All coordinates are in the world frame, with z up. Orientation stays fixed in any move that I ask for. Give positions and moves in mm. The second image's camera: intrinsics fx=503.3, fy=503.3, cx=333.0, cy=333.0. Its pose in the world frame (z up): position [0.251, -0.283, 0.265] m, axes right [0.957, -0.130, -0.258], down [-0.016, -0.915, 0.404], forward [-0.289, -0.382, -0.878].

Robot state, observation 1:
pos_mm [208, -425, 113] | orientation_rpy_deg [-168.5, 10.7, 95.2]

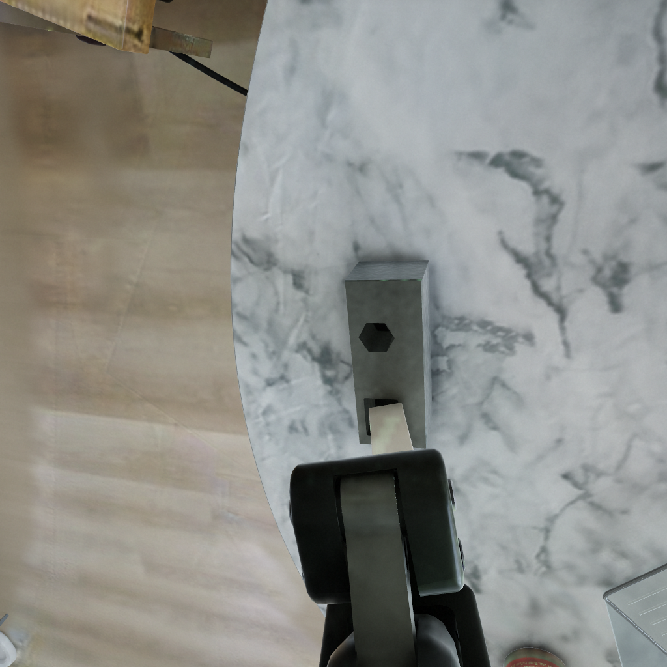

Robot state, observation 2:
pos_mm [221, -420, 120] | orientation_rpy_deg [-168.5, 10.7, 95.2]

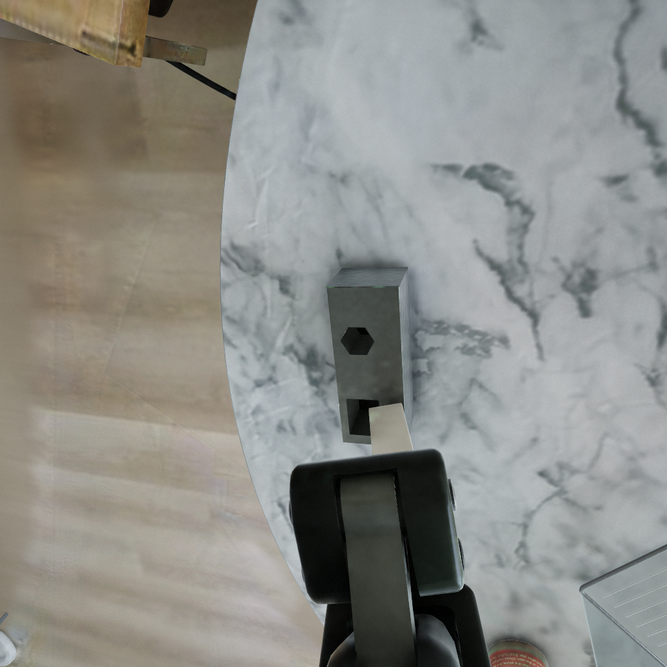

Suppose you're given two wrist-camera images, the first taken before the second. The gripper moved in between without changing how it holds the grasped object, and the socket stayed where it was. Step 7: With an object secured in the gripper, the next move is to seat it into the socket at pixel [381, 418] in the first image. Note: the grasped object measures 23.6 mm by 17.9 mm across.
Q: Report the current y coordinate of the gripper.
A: -420
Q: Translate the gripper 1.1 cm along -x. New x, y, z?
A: [210, -420, 120]
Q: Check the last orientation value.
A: [-168.5, 10.7, 95.2]
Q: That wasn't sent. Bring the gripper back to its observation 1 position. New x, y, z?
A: [208, -425, 113]
